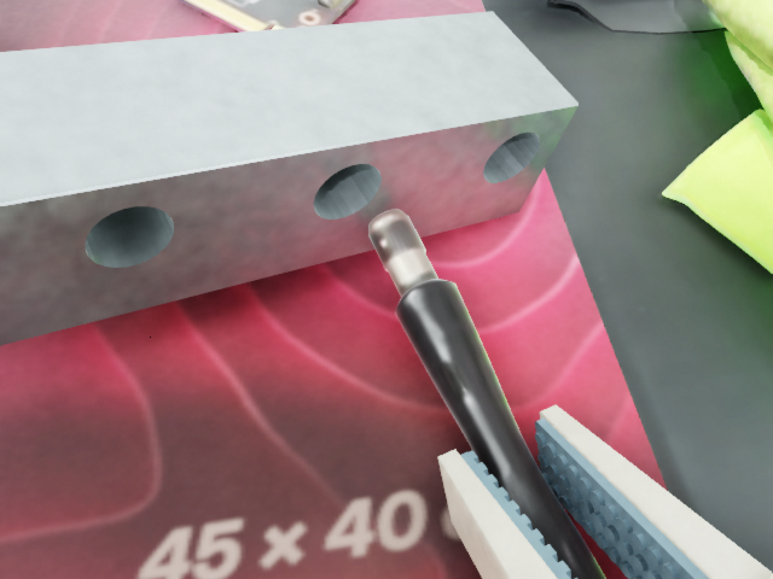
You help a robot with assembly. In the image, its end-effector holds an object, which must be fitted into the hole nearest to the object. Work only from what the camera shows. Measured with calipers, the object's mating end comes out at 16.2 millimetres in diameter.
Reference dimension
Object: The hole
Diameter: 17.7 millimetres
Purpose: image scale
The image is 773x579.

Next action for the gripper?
Swing the object's back end 7 degrees right and 6 degrees toward the camera, pivoting on its leading end. Move the object 0.40 cm left and 1.49 cm toward the camera. Then slide it straight in.

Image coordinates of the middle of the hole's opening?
[347, 192]

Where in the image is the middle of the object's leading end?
[385, 219]

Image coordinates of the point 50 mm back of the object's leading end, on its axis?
[473, 399]

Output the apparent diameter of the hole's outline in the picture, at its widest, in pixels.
76 px

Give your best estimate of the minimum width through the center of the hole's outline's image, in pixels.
44 px

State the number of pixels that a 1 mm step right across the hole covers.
4.3

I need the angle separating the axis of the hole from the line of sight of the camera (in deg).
55 degrees

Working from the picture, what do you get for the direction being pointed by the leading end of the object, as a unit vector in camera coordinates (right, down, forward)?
[-0.40, -0.85, 0.35]

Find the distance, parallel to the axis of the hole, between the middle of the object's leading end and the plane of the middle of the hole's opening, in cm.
0.27 cm

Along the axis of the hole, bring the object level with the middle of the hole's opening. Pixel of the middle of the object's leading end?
[380, 212]
